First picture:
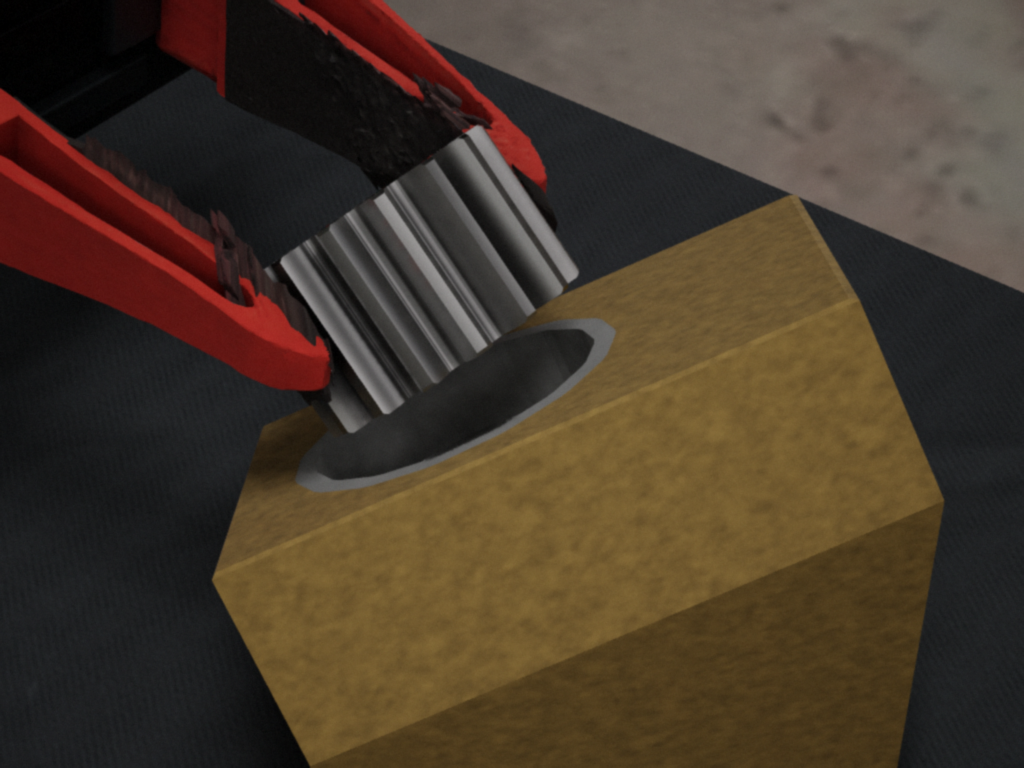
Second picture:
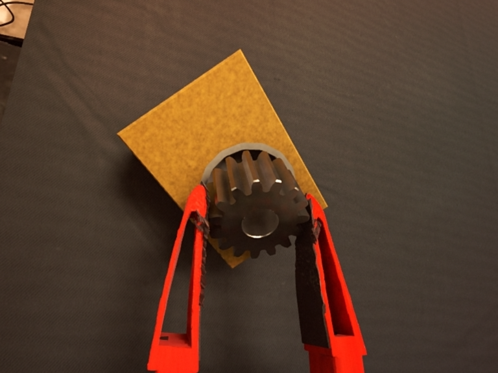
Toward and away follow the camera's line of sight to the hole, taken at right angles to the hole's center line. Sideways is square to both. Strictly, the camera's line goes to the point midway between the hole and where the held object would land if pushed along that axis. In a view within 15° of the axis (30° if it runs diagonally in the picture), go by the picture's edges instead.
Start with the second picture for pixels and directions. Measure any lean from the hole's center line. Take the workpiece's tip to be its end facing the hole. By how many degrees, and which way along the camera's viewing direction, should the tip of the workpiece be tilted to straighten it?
11° away from the camera

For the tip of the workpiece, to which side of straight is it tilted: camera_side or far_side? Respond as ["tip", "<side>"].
["tip", "camera_side"]

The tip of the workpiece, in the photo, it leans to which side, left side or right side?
right

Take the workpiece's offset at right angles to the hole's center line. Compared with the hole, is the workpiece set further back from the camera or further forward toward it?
Further forward

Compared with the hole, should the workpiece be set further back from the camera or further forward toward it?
Further back
